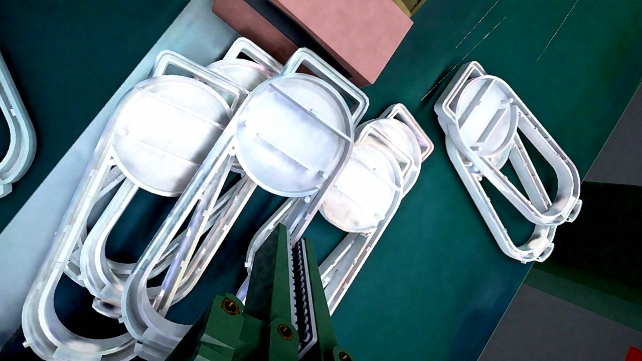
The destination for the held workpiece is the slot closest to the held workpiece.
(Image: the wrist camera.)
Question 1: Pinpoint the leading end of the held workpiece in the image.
x=335, y=74
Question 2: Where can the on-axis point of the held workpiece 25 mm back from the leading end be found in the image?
x=310, y=113
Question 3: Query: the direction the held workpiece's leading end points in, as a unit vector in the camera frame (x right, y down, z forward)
[0.54, -0.84, 0.03]
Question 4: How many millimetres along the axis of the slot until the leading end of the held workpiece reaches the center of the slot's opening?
5.2 mm
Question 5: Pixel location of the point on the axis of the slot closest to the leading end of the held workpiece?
x=287, y=39
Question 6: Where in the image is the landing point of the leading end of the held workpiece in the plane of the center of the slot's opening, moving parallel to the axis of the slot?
x=340, y=66
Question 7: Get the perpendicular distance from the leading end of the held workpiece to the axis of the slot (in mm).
30.7
